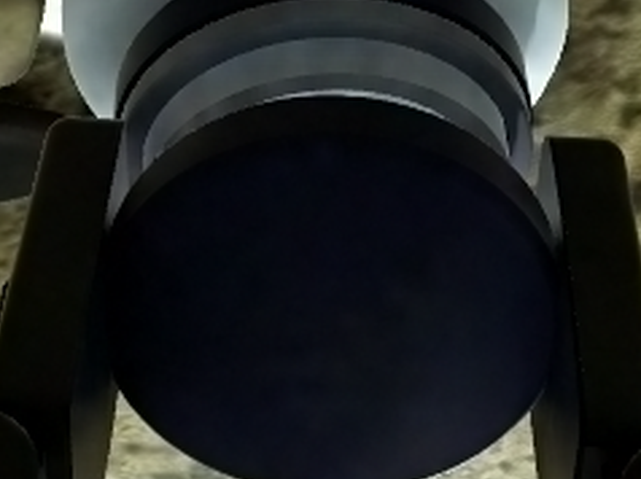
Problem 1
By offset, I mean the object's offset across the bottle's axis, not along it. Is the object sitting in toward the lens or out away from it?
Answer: in

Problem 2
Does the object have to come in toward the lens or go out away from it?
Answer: out

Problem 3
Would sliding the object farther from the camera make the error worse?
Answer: No

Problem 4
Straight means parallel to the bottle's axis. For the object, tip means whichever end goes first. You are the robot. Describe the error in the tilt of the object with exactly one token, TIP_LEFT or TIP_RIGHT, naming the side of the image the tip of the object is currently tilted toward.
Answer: TIP_RIGHT

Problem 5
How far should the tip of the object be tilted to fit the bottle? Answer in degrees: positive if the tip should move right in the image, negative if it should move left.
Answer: -3°

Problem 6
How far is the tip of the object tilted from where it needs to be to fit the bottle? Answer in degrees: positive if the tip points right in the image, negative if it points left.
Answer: +3°

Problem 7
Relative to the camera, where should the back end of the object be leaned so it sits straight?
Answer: Away from the camera

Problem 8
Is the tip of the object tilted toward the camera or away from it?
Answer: away

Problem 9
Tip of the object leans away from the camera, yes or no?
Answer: Yes
